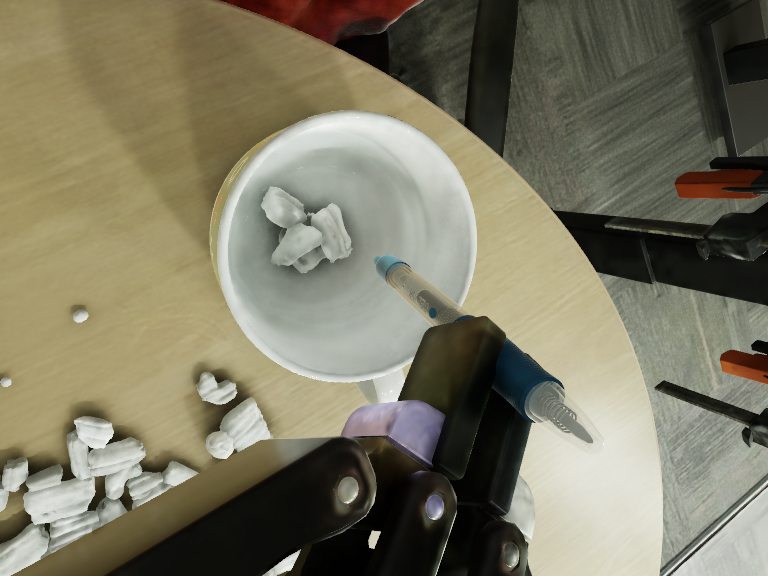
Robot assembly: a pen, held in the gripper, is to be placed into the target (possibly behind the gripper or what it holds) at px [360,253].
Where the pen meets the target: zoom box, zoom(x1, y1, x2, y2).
zoom(170, 100, 610, 540)
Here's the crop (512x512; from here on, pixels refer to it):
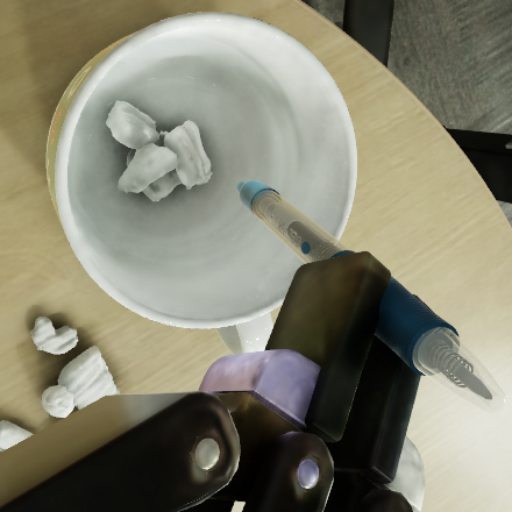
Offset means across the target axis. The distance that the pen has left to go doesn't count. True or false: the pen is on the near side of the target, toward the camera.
False
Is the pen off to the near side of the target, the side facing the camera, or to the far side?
far
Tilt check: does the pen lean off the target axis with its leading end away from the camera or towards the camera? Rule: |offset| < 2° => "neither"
Away
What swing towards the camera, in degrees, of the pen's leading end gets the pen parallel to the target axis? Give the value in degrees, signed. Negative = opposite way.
4
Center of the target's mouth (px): [221, 178]
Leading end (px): [242, 186]
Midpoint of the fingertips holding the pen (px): [367, 288]
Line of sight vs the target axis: 21°
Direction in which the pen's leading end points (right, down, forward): [-0.28, -0.28, 0.92]
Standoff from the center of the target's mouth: 13.7 mm
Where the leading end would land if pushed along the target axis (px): [228, 181]
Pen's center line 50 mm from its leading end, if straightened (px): [306, 211]
